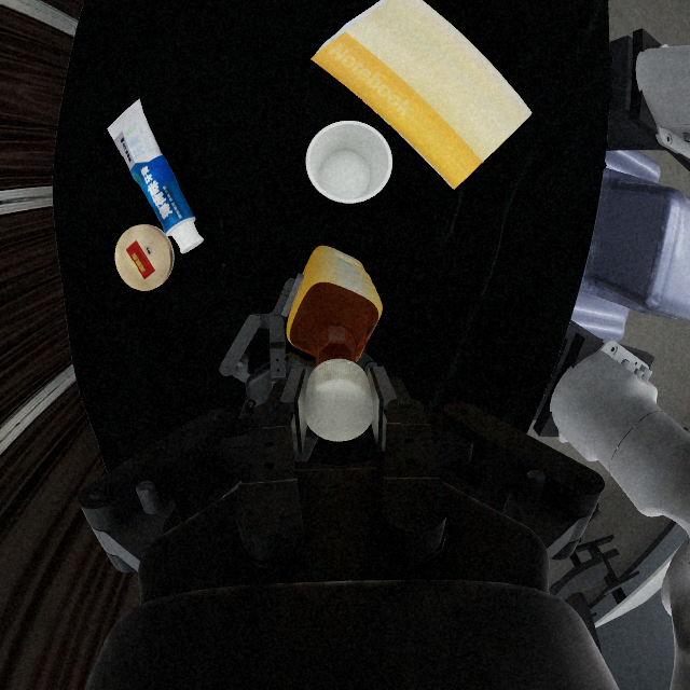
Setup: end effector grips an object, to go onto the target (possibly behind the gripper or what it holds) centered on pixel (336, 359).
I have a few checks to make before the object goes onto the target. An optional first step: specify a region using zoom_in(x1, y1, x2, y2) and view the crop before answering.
zoom_in(280, 310, 410, 440)
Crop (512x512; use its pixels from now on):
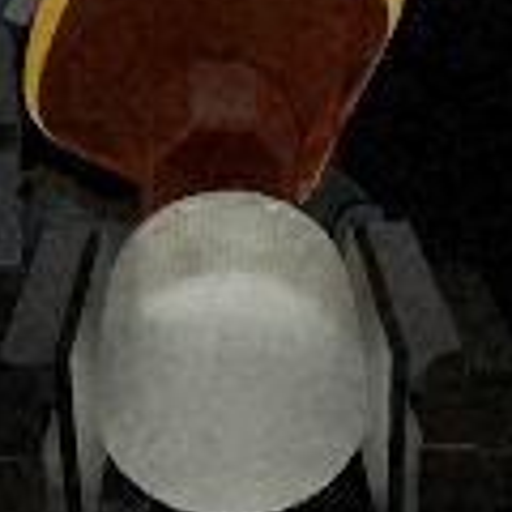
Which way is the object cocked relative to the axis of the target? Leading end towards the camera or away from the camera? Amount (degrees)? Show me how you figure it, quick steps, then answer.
If it were straight, the object would be seen about 32° from end-on
It's seen about 24° from end-on
Its back end leans 32 - 24 = 8° towards the camera, so its leading end points away from the camera
Final answer: Away, 8 degrees
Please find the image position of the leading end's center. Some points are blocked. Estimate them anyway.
(229,306)
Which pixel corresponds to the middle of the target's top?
(220,193)
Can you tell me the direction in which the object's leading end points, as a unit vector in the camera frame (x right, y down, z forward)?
[-0.03, -0.28, 0.96]
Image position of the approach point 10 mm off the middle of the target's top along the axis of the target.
(222,227)
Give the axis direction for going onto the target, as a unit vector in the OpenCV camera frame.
[-0.05, -0.41, 0.91]
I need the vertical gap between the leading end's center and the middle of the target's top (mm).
30.2 mm
